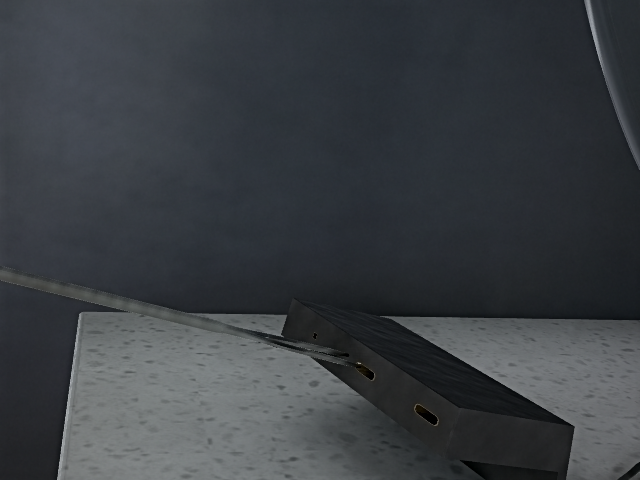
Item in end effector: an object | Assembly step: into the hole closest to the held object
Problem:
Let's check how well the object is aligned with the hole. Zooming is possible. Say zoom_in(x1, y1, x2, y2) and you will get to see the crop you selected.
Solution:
zoom_in(260, 290, 400, 430)
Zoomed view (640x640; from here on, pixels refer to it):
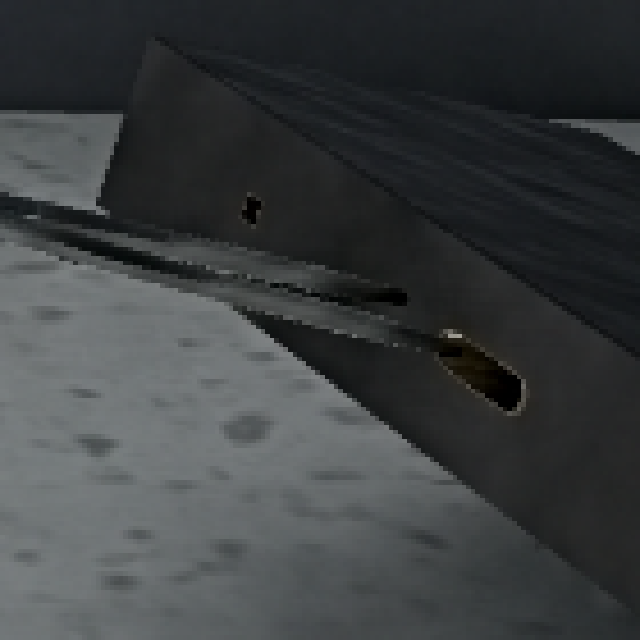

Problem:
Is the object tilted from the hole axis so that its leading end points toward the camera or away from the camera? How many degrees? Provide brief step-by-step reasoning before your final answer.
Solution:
Leading end at [430, 324]
10 mm back along its center line: [275, 285]
If it were straight, that would be at [270, 294]
The difference has a component of 3.2 px toward the camera
At about 10.84 px/mm, that's 3.2 / 10.84 = 0.3 mm
Its rear end leans asin(0.3 / 10) = 2° that way, so its leading end points away from the camera
So: 2° away

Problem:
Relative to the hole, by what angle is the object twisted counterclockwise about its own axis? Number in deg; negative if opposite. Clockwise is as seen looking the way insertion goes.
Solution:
-6

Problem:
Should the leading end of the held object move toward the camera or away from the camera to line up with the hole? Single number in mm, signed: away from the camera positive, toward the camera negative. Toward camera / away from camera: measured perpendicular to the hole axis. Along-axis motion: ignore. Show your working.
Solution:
Leading end at [430, 324], hole at [480, 371]
Gap along the axis ≈ 2.2 mm
Pushed straight in, it lands at [464, 330]
Its miss has a component of 22.5 px away from the camera
Scale that way ≈ 11.39 px/mm
Offset = 22.5 / 11.39 = 2.0 mm
So: -2.0

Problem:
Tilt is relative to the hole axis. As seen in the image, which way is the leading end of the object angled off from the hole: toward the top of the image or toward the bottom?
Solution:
bottom

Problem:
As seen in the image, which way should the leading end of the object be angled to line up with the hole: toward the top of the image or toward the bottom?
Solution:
top

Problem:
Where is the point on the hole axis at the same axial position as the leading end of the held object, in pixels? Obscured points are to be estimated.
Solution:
[445, 365]
